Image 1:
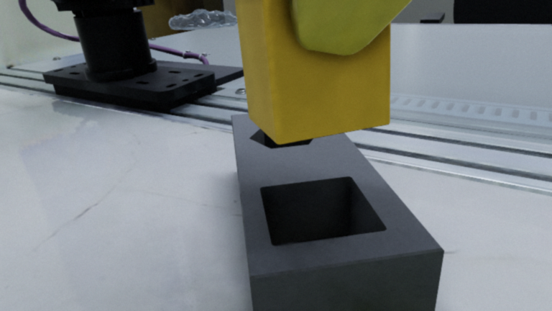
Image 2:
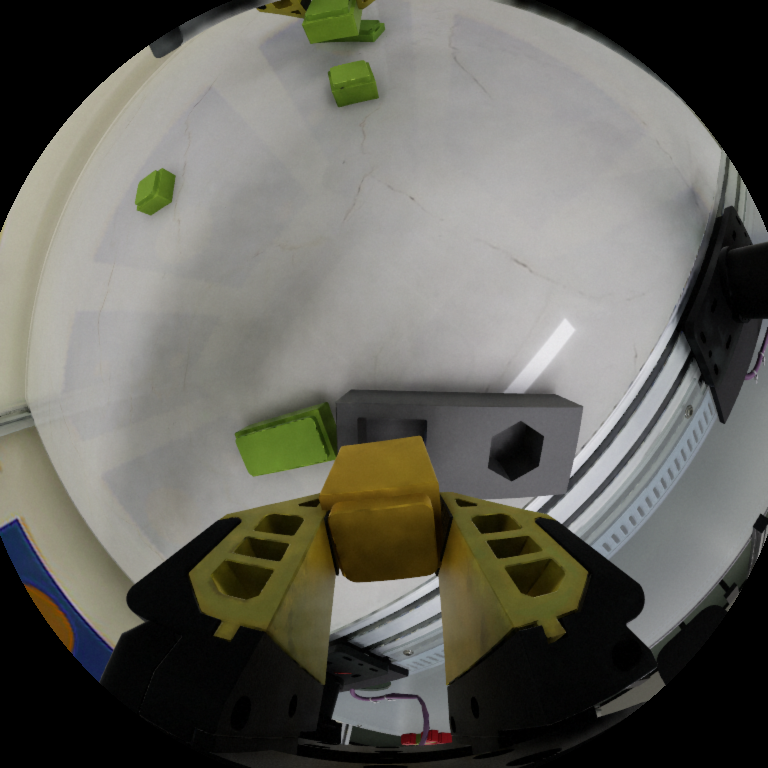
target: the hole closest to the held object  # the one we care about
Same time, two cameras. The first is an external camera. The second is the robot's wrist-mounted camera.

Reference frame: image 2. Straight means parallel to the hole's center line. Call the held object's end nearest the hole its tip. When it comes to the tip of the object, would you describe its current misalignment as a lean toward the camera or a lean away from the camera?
Away
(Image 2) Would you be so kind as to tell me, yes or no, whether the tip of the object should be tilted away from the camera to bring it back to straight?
No
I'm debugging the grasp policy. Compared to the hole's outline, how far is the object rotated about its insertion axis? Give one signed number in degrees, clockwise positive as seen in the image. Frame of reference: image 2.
-9°
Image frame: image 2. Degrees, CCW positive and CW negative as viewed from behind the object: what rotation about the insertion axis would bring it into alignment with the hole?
-9°
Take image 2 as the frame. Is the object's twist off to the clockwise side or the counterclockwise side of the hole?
counterclockwise
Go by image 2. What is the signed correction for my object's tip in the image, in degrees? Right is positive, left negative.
5°
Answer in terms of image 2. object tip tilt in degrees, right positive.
-5
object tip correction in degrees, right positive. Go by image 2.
5
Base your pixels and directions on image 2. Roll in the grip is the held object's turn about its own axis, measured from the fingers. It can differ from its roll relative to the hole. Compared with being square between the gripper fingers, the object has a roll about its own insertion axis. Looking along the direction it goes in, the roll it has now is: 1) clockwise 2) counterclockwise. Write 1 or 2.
2
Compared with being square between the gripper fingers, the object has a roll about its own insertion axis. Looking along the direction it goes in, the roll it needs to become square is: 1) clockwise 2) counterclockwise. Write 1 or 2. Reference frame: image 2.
1
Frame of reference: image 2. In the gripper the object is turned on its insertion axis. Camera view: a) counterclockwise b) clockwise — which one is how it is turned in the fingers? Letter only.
a
